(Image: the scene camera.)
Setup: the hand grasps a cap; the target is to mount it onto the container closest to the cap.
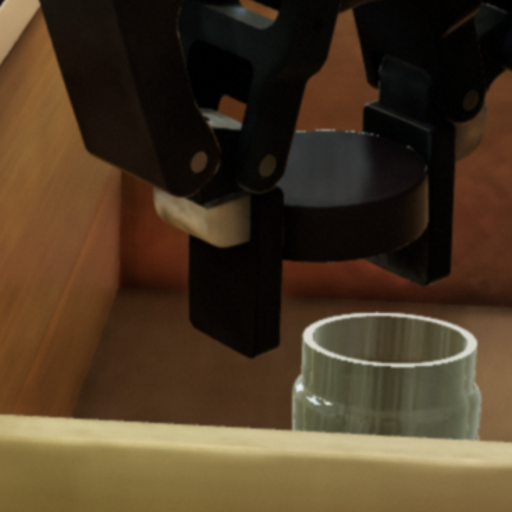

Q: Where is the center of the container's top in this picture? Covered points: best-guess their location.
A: [389, 338]

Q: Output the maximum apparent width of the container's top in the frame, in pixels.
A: 175 px

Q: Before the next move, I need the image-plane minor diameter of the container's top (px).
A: 54 px

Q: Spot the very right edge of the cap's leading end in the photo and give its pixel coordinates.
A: [428, 220]

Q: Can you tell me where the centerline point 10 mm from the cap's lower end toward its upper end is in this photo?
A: [322, 176]

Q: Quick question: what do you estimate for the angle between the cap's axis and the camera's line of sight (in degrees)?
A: 67°

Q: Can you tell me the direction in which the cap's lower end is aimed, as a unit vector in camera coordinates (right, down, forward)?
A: [0.01, 0.91, 0.42]

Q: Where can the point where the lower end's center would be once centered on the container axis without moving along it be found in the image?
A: [395, 195]

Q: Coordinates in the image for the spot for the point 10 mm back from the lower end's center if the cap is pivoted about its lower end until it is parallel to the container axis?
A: [324, 174]

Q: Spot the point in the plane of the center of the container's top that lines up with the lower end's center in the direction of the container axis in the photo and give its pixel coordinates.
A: [317, 368]

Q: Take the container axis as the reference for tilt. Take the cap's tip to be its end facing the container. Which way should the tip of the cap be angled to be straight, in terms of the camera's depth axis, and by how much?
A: Toward the camera, 8°

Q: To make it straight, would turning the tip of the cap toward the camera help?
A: Yes

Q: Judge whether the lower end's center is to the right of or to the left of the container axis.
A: Left

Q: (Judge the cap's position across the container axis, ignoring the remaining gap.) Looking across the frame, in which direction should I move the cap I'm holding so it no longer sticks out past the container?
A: To the right.

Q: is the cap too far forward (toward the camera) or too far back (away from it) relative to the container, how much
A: too far forward, 22.4 mm

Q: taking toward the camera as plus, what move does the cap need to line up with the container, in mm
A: -22.4 mm

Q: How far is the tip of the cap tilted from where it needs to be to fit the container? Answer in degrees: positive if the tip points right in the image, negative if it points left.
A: +3°

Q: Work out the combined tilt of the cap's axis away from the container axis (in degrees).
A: 8°
